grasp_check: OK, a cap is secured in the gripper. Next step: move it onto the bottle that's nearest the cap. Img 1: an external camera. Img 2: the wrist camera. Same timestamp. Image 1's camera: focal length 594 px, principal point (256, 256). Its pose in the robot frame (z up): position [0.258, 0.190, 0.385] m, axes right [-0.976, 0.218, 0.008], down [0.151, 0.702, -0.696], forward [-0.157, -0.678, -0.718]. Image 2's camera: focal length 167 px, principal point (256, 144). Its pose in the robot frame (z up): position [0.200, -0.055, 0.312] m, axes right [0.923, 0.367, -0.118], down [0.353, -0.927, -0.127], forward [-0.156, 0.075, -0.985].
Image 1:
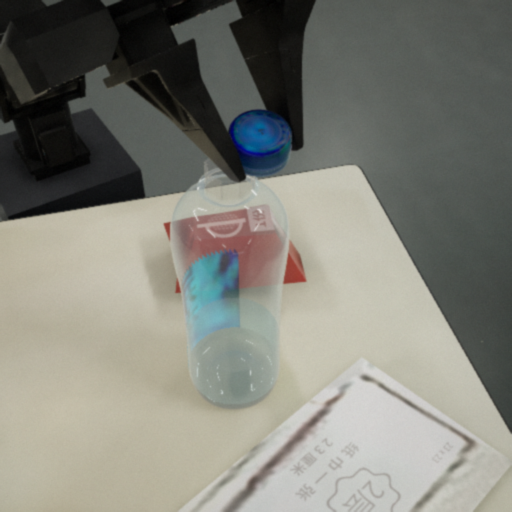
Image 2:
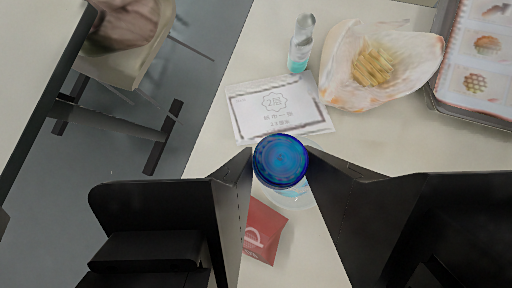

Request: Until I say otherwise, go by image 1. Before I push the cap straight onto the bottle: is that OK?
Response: No. Tilt the cap's rear end 14° away from the camera, pivoting on its leading end. Move the cap 15.4 mm left and 3.7 mm towards the camera. Then guide it straight on.
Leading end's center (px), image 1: (258, 152)
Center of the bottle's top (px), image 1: (229, 166)
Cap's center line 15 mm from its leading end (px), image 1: (260, 132)
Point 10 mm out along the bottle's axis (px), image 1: (228, 150)
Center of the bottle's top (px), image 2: (300, 172)
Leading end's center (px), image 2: (277, 164)
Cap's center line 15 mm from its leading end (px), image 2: (281, 158)
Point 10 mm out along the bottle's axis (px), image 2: (302, 172)
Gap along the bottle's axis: 6.0 mm
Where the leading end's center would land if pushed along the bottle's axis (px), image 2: (277, 164)
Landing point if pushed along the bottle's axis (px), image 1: (258, 161)

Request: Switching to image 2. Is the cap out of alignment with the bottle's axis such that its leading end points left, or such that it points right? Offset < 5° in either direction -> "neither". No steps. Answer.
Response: Left

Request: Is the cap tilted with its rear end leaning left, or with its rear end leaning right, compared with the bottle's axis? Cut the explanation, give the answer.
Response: Right

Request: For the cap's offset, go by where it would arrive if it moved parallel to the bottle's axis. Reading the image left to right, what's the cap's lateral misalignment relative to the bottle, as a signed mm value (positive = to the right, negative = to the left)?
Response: -14.9 mm
